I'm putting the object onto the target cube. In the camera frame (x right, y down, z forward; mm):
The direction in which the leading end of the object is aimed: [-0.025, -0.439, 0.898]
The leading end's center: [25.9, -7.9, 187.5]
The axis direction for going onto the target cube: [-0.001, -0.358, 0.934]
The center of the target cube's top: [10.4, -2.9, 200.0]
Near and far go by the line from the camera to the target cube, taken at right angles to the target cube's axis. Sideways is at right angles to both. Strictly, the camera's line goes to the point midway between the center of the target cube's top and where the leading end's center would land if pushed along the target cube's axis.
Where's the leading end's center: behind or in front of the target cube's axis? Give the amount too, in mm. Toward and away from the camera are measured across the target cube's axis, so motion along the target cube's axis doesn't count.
In front, 4.6 mm
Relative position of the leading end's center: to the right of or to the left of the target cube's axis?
Right
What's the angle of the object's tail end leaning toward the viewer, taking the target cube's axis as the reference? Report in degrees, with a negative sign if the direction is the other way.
-5
